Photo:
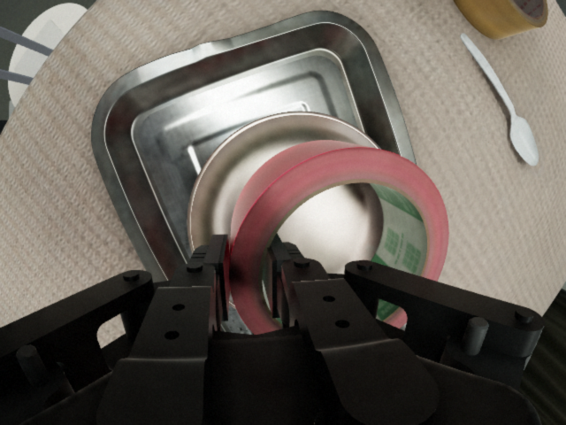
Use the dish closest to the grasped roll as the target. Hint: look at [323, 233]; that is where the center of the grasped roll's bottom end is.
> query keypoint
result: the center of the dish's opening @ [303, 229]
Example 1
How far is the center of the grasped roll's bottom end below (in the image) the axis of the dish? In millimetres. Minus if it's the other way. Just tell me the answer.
-1.7
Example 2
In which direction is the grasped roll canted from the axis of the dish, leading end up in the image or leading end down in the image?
up
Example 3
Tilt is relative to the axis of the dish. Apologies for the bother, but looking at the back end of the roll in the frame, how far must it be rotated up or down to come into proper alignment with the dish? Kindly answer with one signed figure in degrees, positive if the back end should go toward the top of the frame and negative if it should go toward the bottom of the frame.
+5°
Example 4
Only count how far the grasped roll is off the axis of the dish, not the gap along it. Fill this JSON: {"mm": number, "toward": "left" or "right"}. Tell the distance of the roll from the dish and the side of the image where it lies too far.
{"mm": 8.3, "toward": "right"}
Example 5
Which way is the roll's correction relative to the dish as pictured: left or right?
Left
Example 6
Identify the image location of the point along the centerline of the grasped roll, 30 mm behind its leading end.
[342, 258]
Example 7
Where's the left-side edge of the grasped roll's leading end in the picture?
[230, 238]
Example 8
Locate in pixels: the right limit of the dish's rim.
[400, 224]
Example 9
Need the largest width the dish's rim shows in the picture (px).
213 px
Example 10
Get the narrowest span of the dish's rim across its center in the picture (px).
200 px
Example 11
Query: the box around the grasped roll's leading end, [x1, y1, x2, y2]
[230, 140, 401, 308]
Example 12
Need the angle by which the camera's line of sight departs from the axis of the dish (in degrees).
20°
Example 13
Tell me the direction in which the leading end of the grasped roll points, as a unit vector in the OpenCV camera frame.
[-0.16, -0.30, 0.94]
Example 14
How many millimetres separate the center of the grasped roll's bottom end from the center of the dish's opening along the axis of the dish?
16.8 mm
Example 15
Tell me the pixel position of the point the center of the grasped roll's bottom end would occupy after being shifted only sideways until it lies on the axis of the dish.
[309, 237]
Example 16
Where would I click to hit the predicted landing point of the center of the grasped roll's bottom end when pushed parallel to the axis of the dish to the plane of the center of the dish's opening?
[316, 225]
